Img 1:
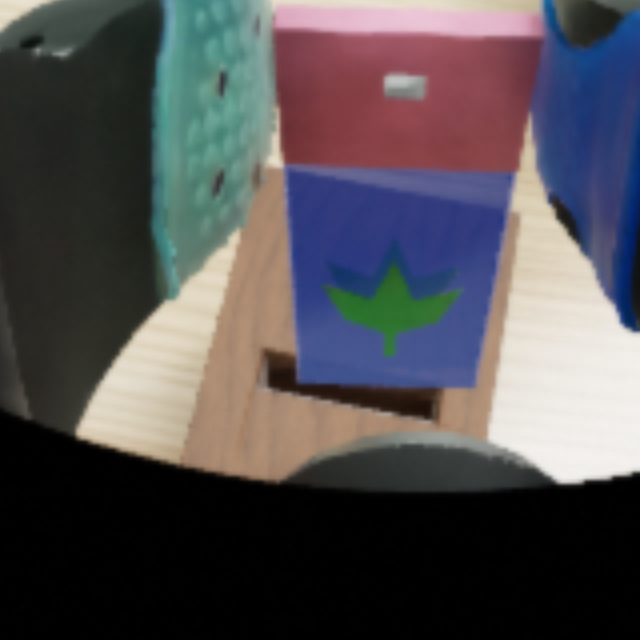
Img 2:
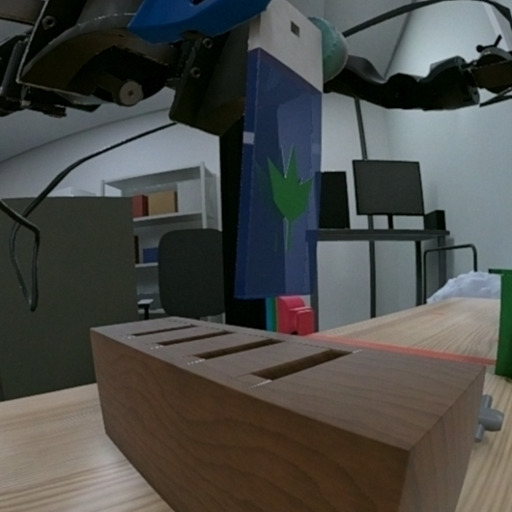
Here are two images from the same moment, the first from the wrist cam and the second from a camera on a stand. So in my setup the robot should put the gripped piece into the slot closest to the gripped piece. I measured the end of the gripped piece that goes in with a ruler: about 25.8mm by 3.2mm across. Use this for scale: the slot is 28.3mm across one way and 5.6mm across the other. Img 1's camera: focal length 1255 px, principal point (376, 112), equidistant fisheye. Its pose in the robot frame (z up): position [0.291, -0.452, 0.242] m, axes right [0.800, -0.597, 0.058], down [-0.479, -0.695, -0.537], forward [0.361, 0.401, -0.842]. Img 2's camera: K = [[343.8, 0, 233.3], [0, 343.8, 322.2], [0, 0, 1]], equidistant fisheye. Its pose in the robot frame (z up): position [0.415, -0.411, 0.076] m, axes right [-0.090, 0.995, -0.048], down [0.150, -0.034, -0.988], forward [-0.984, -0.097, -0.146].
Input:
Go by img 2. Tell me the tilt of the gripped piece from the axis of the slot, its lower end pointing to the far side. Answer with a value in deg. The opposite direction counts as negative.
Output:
1
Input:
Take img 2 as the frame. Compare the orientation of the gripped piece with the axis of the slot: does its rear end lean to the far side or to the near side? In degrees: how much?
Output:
near side, 1 degree
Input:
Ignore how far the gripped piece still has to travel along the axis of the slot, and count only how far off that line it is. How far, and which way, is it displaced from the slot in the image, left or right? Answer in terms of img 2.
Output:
6.2 mm left
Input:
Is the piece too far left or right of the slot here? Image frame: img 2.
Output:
left
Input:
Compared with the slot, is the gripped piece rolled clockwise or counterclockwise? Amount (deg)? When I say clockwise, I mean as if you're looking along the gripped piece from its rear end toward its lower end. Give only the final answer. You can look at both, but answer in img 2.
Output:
counterclockwise, 9 degrees
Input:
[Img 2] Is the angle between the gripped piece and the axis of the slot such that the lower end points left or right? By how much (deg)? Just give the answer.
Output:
left, 6 degrees
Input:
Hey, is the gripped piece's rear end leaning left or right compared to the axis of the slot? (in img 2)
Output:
right
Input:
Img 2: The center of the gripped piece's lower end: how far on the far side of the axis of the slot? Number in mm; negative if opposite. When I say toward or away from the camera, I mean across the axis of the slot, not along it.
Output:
-2.1
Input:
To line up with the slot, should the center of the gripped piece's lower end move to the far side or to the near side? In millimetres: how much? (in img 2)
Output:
far side, 2.1 mm
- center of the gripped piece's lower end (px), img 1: (387, 377)
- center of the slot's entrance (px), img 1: (348, 387)
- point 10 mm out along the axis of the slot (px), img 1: (351, 364)
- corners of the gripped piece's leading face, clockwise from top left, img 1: (299, 364), (475, 369), (476, 389), (298, 383)
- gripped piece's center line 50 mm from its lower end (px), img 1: (399, 177)
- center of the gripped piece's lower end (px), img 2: (278, 296)
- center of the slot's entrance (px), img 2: (306, 362)
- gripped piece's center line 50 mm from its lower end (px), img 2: (288, 86)
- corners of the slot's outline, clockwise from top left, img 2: (250, 373), (332, 349), (352, 352), (271, 379)
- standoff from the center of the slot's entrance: 15.8 mm
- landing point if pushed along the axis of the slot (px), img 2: (280, 365)
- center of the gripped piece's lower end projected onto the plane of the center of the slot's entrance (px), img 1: (380, 411)
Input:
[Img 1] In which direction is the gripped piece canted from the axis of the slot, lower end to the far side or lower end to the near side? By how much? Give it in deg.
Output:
near side, 6 degrees
